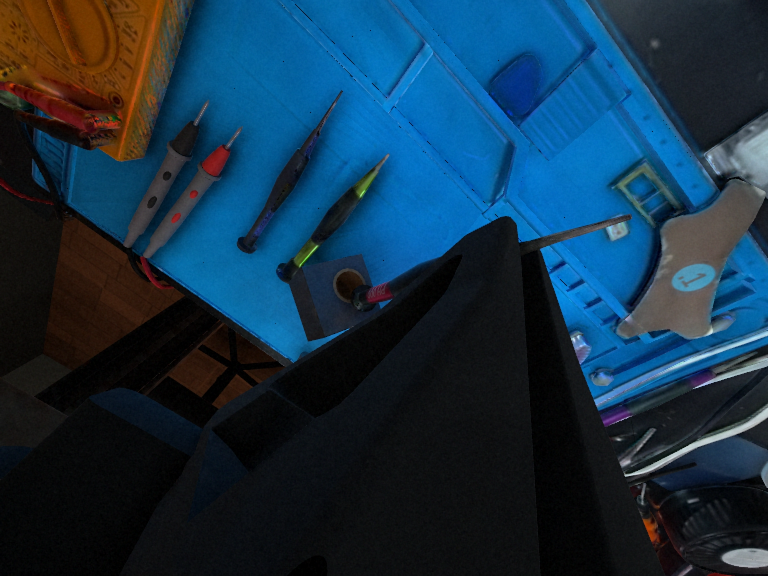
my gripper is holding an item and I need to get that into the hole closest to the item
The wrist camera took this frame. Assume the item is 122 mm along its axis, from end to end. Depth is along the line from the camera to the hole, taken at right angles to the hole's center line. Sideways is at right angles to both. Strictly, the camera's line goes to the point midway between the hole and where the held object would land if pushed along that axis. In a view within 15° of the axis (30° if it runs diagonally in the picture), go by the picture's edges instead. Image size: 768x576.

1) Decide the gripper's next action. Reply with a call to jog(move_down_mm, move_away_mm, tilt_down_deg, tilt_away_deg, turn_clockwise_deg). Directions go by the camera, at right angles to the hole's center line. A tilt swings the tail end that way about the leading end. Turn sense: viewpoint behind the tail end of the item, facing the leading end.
jog(-9.7, -0.7, -3, 5, 0)
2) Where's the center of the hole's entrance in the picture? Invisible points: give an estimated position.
[350, 285]
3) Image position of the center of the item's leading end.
[362, 299]
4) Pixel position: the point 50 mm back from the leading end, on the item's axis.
[408, 285]
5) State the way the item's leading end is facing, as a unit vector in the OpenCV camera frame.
[-0.44, 0.15, 0.89]
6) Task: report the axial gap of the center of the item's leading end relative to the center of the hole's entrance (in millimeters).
3.6 mm
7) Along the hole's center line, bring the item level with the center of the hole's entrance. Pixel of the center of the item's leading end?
[359, 300]
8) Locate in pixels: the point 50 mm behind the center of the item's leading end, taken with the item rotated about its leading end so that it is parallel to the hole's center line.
[412, 275]
